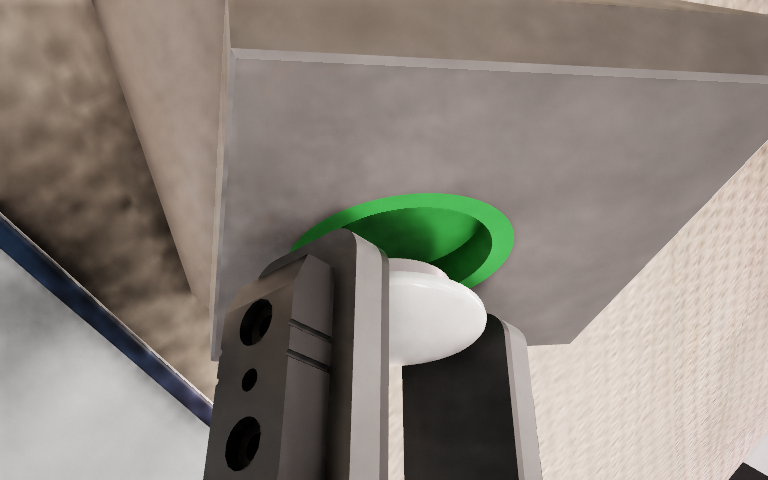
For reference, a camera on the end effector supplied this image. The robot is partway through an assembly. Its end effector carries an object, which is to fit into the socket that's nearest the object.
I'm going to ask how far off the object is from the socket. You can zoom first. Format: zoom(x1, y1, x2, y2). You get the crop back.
zoom(190, 70, 600, 480)
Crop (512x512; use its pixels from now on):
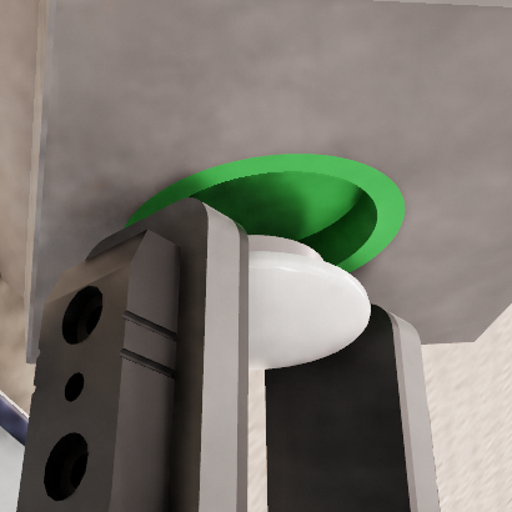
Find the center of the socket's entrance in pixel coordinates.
(263, 236)
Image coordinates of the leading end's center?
(253, 273)
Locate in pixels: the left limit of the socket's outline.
(149, 256)
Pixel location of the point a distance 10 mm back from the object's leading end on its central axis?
(254, 342)
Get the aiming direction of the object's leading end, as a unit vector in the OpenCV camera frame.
[-0.01, -0.84, 0.55]
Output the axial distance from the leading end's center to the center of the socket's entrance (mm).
4 mm
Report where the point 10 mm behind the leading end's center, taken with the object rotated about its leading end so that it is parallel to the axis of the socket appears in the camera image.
(265, 343)
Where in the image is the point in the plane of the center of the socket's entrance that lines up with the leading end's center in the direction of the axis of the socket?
(248, 244)
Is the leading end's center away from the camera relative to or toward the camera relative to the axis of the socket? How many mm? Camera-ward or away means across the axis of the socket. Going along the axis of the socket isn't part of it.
Away, 1 mm
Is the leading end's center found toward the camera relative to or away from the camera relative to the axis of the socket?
Away
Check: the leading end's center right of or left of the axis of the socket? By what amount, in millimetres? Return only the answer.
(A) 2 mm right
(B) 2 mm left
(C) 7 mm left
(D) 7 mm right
B
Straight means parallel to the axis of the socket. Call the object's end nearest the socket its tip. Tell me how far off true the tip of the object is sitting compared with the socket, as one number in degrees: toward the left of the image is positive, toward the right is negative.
-7°
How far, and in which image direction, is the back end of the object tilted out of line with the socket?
7° to the left
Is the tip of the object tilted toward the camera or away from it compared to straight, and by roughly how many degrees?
Away from the camera, 3°
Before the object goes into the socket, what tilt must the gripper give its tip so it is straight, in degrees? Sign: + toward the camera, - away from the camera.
+3°
